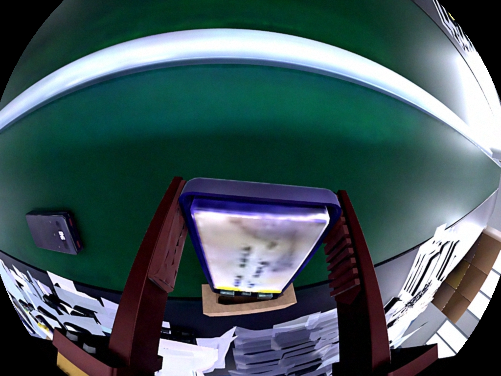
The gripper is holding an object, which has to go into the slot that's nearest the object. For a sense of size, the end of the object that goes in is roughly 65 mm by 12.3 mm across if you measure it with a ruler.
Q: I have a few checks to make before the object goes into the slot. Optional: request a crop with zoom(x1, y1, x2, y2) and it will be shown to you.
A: zoom(170, 140, 340, 310)
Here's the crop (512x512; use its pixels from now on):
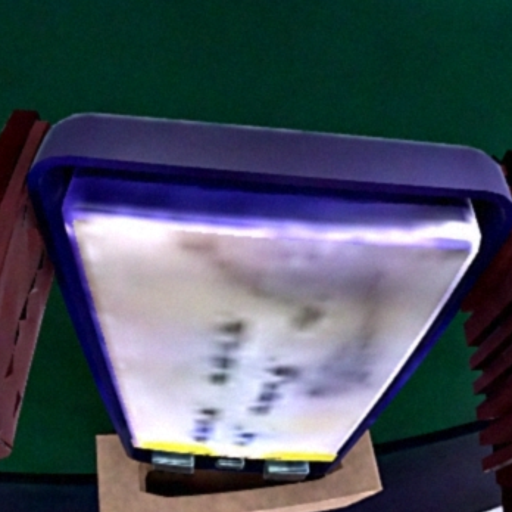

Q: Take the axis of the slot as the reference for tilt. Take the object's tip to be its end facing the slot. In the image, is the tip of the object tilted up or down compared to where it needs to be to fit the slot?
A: down

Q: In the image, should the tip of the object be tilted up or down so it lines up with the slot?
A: up

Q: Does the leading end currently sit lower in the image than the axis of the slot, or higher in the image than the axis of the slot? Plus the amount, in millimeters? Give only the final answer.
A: higher, 3 mm

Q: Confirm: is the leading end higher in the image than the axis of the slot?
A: yes

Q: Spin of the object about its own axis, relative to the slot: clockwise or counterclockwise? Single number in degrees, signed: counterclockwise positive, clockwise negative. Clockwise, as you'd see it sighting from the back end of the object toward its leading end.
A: -11

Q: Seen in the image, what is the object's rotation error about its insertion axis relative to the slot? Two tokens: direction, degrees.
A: clockwise 11

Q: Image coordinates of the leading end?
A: (229, 462)

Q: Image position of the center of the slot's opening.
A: (241, 469)

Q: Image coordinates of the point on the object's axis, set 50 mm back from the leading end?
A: (238, 413)

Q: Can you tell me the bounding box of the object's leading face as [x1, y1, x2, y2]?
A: [138, 436, 317, 482]

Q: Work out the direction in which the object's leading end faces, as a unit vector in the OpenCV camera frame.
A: [-0.07, 0.74, 0.67]

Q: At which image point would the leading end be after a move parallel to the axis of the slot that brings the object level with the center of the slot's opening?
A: (229, 462)
